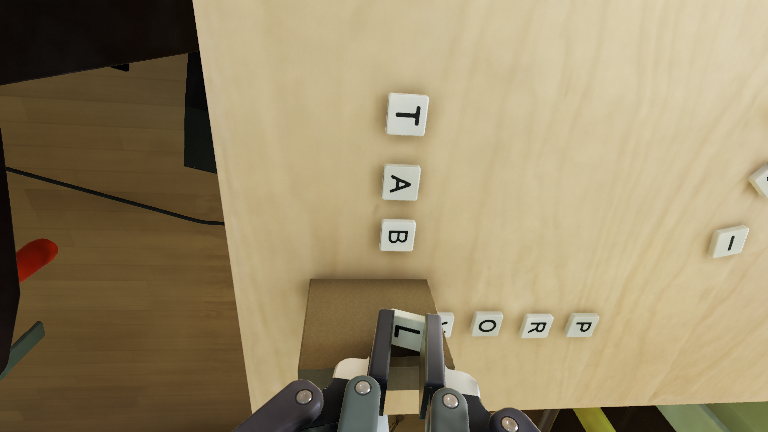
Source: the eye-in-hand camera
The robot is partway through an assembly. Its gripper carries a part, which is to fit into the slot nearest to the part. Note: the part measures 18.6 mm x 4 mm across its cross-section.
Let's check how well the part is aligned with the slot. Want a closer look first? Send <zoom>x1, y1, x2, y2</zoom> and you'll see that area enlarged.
<zoom>340, 290, 460, 410</zoom>
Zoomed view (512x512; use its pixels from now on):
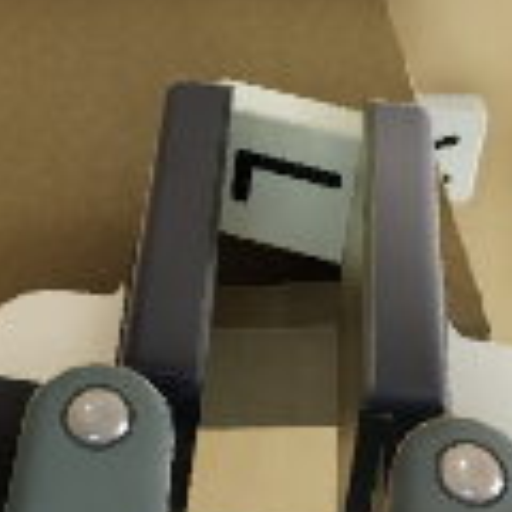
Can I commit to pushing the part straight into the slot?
Not yet. Turn the part 20° counterclockwise, as seen from its rear end. Then slide it straight in.
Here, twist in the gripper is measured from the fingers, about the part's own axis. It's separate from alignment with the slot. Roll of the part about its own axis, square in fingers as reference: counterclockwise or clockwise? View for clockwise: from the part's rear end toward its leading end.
Clockwise
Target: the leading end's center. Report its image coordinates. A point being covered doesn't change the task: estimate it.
[280, 235]
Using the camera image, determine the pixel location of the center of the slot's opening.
[261, 250]
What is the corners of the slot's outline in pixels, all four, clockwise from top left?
[150, 219], [359, 216], [375, 282], [157, 286]
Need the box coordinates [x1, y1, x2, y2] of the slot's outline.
[150, 216, 375, 286]
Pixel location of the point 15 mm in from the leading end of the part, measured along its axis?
[294, 134]
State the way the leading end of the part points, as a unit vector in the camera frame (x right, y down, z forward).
[-0.07, 0.87, 0.48]
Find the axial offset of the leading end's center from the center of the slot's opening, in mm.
3 mm
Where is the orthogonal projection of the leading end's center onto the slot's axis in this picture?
[264, 233]
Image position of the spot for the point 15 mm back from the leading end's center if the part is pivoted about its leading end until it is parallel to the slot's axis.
[295, 132]
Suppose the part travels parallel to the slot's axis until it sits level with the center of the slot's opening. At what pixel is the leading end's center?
[277, 252]
